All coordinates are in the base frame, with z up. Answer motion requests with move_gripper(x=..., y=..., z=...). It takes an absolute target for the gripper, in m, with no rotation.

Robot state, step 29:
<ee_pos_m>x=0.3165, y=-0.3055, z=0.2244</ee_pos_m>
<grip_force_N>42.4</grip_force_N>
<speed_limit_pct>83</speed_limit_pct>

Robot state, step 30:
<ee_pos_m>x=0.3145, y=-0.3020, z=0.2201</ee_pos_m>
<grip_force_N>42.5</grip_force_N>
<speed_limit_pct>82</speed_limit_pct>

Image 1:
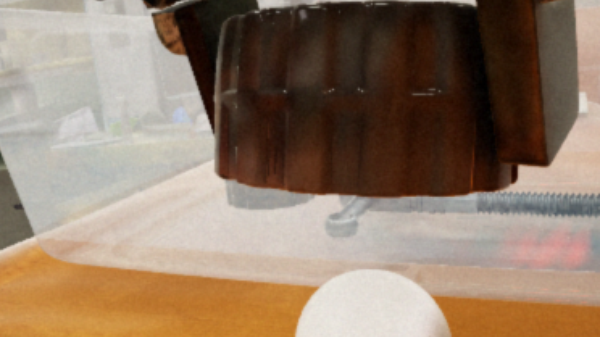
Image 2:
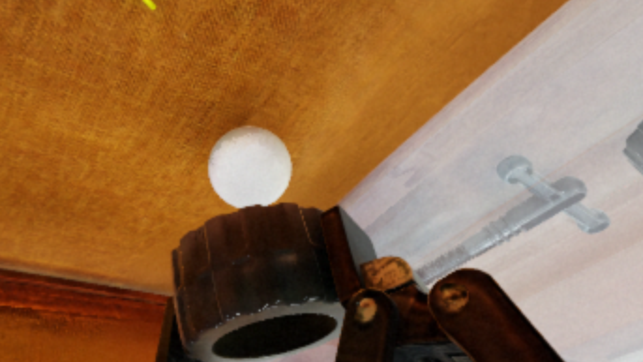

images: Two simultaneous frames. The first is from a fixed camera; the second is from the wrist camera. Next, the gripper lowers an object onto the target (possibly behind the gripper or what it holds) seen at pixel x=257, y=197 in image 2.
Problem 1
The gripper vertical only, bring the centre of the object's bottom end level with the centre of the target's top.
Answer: move_gripper(x=0.3145, y=-0.3020, z=0.1949)
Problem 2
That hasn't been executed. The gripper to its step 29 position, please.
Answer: move_gripper(x=0.3165, y=-0.3055, z=0.2244)
